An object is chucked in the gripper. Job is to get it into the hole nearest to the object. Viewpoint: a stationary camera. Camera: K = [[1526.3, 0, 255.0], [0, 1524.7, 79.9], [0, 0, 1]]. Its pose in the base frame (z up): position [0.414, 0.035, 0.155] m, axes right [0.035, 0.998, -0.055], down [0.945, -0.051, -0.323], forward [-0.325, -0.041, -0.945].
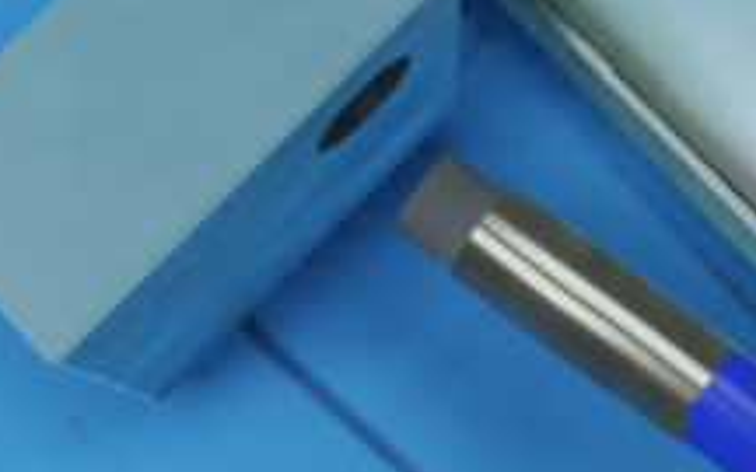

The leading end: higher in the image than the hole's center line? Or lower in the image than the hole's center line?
Lower

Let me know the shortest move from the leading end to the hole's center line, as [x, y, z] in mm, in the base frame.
[-0.2, 0.3, 6.7]

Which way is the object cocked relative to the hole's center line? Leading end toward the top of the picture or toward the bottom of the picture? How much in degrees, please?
Down, 7.6 deg

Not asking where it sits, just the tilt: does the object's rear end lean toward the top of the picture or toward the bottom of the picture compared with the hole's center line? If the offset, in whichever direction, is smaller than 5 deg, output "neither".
Up

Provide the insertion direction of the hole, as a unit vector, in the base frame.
[-0.74, -0.67, 0.00]

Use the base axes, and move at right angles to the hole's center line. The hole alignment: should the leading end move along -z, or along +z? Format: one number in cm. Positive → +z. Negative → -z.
0.67

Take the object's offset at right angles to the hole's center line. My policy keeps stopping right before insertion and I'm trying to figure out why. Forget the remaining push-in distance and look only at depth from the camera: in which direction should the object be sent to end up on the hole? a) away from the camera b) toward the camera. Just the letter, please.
b

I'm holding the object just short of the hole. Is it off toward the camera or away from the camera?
It's off away from the camera.

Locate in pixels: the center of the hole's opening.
(364, 104)

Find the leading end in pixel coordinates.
(421, 189)

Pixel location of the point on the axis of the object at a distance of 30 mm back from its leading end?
(732, 412)

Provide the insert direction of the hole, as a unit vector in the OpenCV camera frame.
[-0.70, -0.66, 0.27]

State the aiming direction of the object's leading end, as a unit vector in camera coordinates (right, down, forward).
[-0.78, -0.56, 0.28]

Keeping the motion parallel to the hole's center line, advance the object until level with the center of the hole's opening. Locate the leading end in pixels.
(360, 131)
